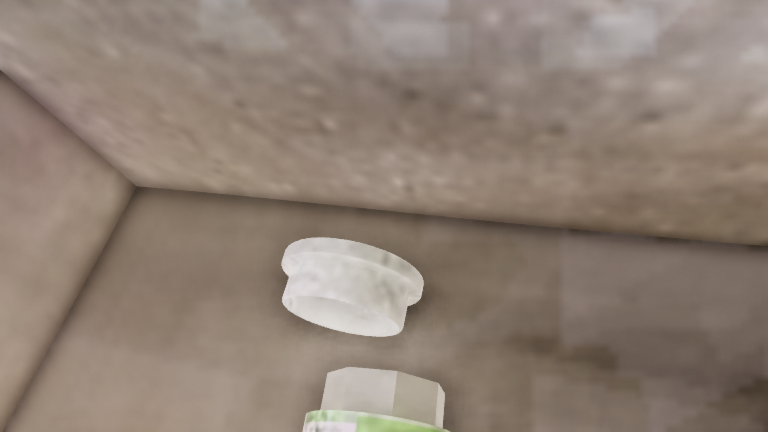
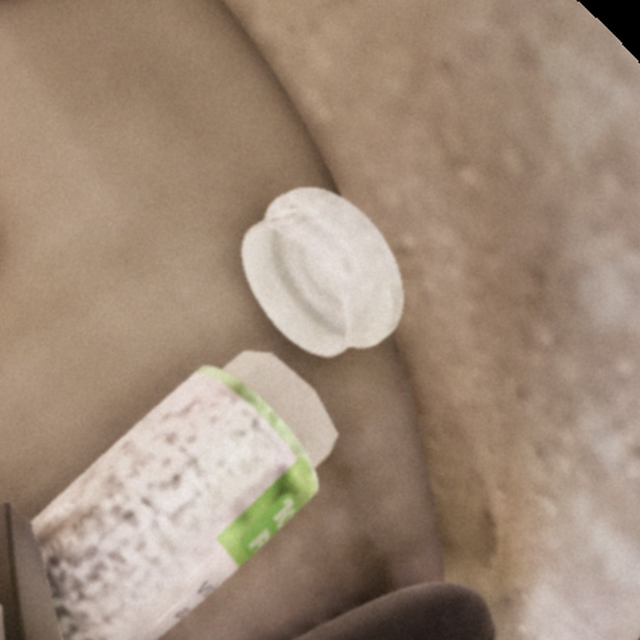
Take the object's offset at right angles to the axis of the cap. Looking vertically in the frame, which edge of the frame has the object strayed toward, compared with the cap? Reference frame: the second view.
The bottom edge
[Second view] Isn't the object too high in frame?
No
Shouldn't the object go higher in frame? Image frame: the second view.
Yes
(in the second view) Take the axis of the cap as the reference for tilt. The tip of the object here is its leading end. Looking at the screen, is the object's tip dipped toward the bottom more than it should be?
No
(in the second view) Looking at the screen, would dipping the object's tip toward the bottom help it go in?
Yes
